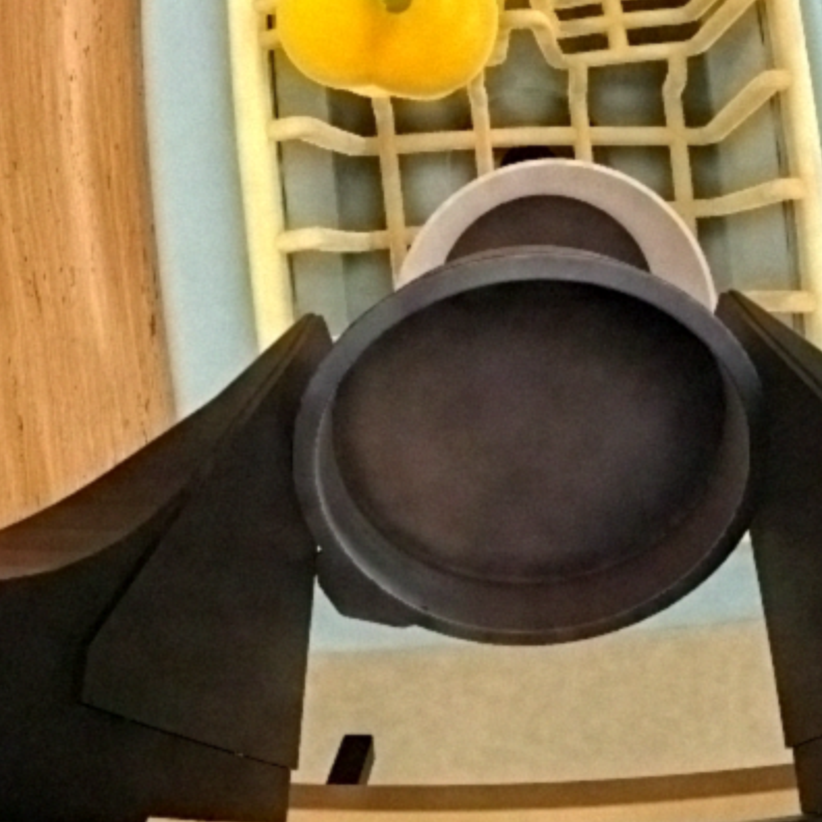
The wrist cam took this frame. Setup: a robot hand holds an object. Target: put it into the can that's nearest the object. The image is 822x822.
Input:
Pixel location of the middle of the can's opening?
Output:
(556, 322)
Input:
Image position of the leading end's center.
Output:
(530, 432)
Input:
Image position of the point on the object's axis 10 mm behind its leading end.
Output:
(533, 473)
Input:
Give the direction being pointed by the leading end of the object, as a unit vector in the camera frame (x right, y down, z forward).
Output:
[0.04, -0.51, 0.86]
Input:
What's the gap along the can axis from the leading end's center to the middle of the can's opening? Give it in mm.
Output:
Hard to tell when looking along the axis: probably 31 to 50 mm. A look from the side would settle it.
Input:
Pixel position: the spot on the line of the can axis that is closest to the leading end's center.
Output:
(568, 340)
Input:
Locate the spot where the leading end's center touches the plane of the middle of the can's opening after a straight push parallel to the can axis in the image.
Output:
(527, 393)
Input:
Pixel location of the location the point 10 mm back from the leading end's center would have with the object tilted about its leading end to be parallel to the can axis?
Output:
(531, 445)
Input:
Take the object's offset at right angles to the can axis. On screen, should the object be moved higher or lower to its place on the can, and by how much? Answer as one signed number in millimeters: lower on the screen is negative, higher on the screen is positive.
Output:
+13 mm
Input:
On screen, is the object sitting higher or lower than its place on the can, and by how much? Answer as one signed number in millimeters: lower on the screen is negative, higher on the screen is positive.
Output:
-13 mm
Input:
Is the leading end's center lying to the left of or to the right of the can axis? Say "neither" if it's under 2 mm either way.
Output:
Left
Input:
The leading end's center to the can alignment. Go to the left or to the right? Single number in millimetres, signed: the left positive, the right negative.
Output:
-5
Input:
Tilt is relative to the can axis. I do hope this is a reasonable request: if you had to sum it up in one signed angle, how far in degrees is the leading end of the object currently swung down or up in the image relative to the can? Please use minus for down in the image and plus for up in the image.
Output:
+24°
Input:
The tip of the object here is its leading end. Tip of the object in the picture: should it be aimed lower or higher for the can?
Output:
lower
